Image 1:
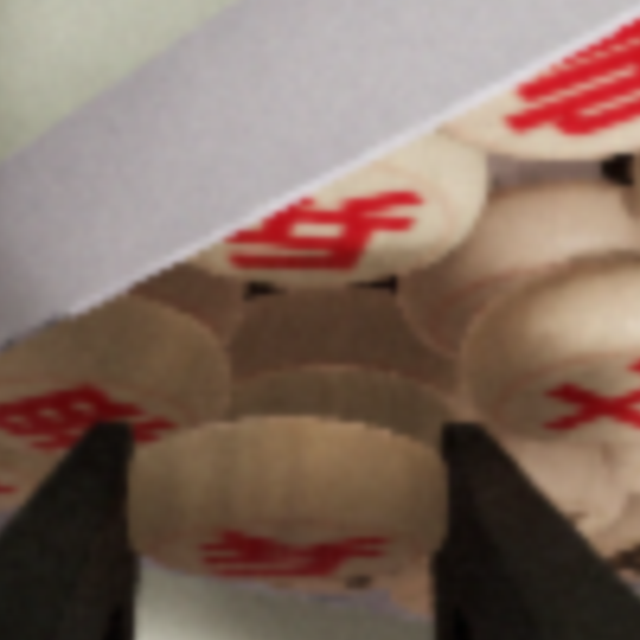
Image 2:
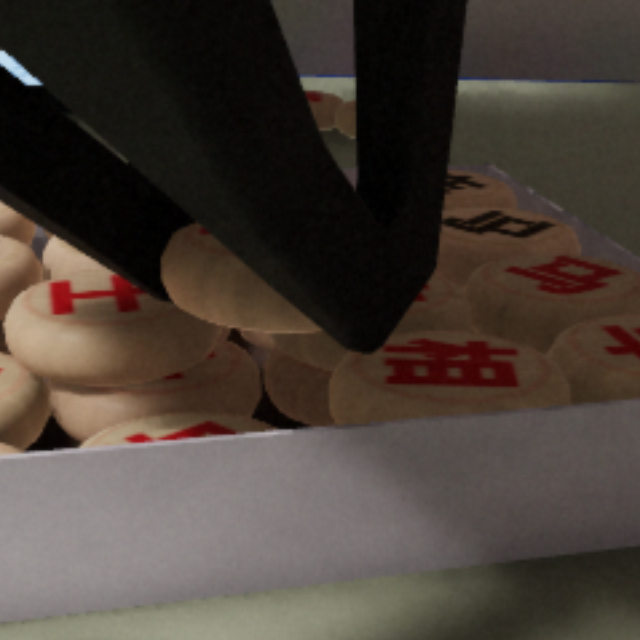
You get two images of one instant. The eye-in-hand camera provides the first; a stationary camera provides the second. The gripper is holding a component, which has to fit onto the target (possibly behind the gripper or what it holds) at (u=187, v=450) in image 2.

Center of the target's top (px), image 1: [311, 229]
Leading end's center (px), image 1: [286, 458]
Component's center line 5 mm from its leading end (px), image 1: [286, 518]
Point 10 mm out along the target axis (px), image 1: [312, 353]
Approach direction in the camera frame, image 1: [0.01, -0.84, 0.55]
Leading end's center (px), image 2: [283, 302]
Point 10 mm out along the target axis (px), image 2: [184, 364]
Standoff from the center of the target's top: 13.3 mm
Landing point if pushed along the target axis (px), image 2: [283, 411]
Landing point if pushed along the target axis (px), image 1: [287, 307]

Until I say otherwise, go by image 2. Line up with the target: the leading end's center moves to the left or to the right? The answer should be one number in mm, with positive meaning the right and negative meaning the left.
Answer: -10.7

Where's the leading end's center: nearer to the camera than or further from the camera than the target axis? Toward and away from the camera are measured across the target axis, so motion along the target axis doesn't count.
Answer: Further

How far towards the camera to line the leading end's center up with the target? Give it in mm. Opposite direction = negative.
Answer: 10.1

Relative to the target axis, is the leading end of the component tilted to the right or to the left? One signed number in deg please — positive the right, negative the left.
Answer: -1
